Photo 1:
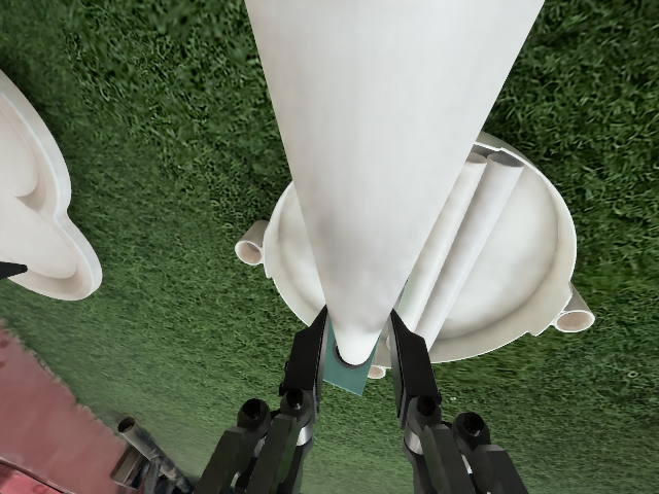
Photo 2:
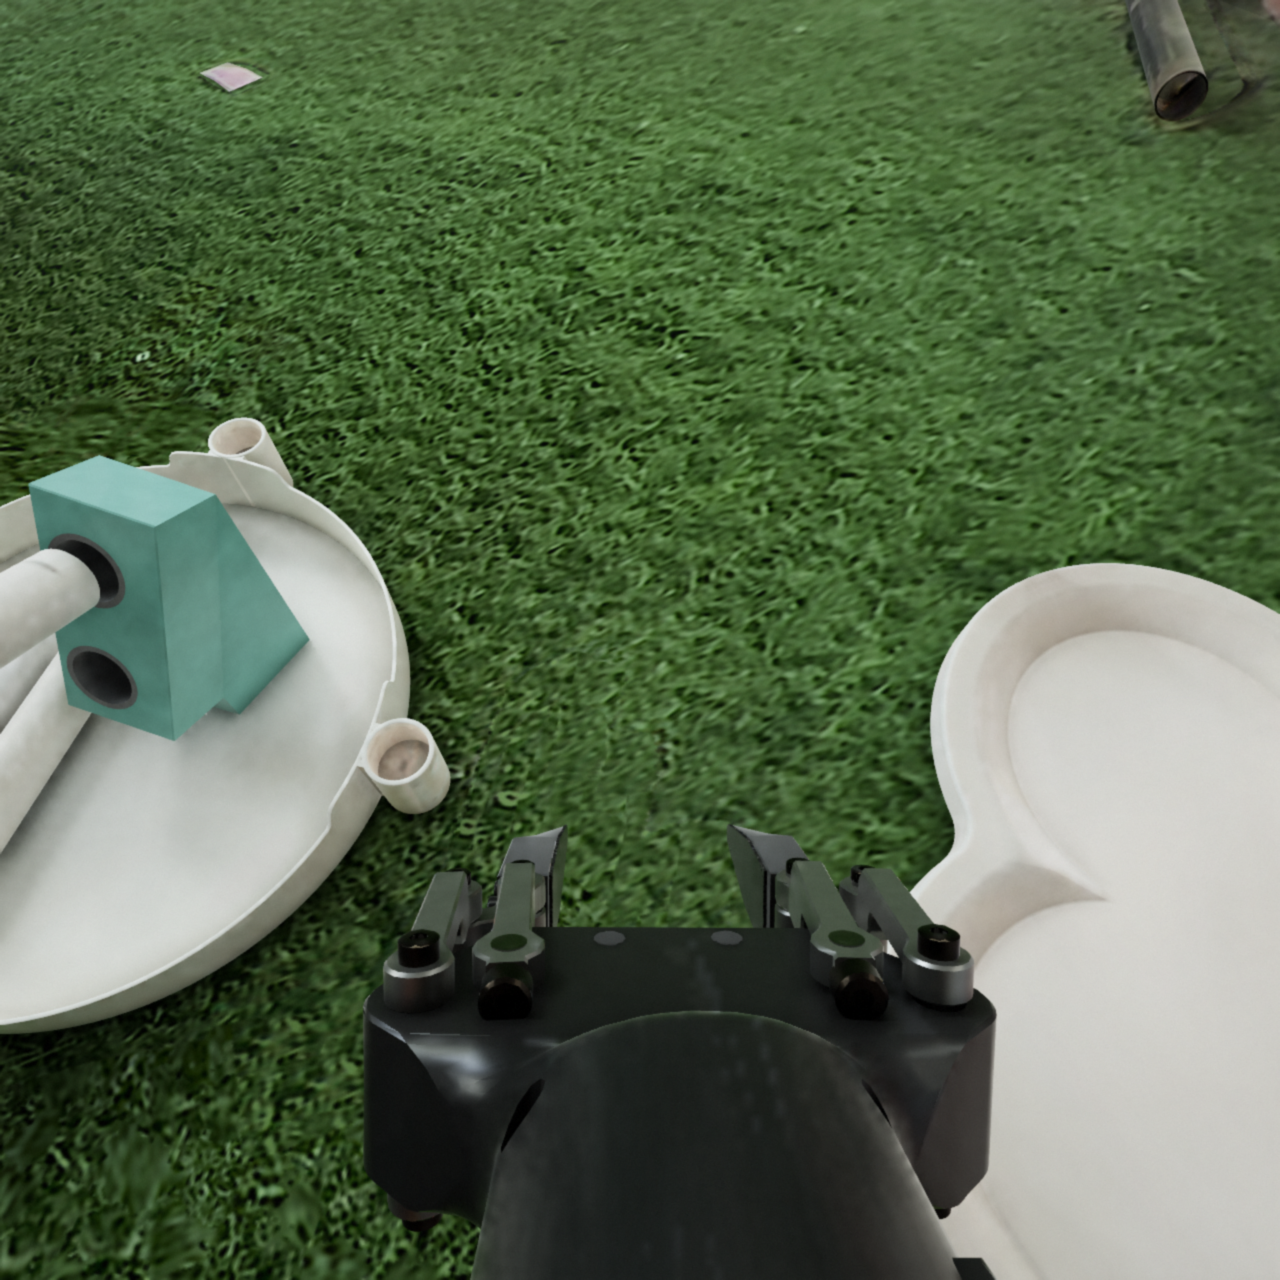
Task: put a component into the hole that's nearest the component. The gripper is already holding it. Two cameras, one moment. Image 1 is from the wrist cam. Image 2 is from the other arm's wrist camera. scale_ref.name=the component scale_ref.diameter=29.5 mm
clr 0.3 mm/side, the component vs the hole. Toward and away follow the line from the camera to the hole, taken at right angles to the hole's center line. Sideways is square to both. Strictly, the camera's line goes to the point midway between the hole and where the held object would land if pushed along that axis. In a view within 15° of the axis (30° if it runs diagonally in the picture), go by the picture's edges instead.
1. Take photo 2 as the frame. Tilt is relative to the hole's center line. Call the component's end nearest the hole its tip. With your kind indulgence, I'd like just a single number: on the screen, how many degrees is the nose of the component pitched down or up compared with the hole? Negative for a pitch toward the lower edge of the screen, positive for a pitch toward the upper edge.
+2°
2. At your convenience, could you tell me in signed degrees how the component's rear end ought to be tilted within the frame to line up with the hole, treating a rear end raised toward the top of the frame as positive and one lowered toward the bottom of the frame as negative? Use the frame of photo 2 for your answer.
+2°
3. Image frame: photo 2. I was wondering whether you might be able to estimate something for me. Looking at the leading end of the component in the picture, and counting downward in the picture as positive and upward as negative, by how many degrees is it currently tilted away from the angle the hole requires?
-2°
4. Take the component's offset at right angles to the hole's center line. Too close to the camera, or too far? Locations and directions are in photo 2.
Too far.
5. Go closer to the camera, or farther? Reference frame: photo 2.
Closer.
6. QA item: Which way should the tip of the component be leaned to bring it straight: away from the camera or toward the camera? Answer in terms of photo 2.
The tip should be leaned 3° toward the camera.
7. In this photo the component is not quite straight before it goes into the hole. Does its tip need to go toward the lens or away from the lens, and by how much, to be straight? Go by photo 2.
Toward the lens, 3°
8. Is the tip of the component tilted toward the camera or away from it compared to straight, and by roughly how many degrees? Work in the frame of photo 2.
Away from the camera, 3°
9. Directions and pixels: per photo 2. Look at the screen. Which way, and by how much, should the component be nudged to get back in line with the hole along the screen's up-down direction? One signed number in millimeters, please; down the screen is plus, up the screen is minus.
+1.0 mm
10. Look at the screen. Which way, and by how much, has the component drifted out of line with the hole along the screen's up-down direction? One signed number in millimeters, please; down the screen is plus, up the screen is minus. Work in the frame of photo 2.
-1.0 mm
